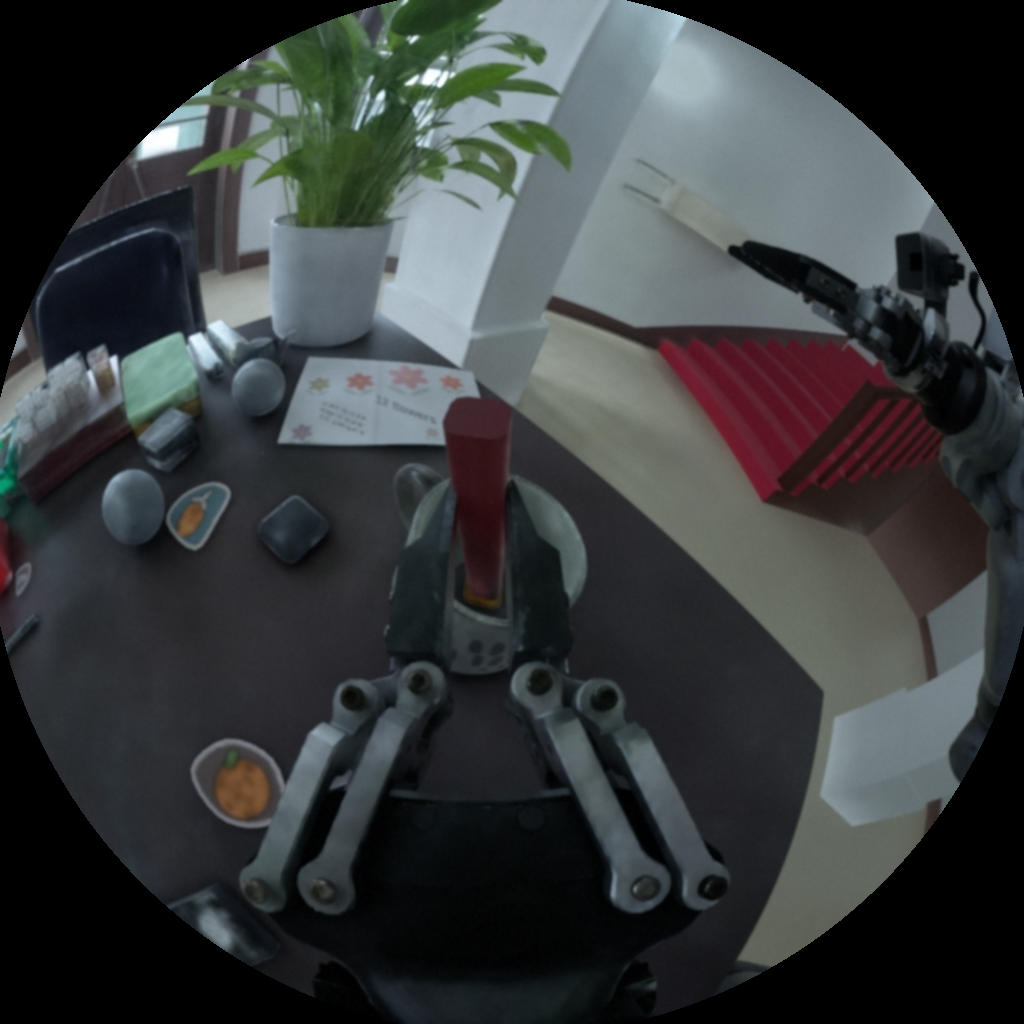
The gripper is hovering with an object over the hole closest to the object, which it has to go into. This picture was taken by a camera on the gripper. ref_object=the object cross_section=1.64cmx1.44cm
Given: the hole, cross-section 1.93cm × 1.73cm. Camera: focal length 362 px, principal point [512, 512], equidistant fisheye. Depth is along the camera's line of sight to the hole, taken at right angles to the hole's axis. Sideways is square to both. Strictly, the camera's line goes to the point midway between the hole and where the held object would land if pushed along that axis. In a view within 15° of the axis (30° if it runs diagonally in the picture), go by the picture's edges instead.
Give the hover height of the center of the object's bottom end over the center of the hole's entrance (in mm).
18.4 mm

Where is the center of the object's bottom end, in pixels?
[485, 586]

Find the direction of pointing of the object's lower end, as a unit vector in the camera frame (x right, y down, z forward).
[-0.05, 0.53, 0.85]

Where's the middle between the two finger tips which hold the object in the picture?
[482, 480]

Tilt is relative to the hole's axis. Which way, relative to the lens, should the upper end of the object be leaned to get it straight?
Away from the lens

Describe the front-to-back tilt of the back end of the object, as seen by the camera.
Leaning toward the camera

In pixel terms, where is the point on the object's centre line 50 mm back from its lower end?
[483, 545]

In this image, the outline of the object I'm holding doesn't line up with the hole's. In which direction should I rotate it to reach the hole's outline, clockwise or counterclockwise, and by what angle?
Counterclockwise, 4.6°.

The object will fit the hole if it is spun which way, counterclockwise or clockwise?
counterclockwise

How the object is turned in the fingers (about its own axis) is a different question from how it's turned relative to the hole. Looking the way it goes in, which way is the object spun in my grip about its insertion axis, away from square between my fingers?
Clockwise

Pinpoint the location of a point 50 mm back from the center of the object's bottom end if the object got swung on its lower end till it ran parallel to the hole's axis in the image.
[516, 537]

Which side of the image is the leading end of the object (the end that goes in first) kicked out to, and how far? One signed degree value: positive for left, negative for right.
-11.4°

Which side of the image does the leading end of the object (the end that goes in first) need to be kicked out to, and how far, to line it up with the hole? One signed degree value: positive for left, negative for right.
11.4°

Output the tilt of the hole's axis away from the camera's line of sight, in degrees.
28.8 deg

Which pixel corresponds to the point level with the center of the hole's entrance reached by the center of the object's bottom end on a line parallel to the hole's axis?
[477, 599]

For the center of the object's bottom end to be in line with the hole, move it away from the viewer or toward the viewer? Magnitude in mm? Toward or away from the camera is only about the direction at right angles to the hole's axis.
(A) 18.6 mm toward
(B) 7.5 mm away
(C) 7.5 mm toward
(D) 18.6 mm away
B

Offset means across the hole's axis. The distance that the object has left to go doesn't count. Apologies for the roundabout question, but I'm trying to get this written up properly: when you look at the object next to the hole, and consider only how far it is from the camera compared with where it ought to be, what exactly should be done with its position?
Move it farther from the camera
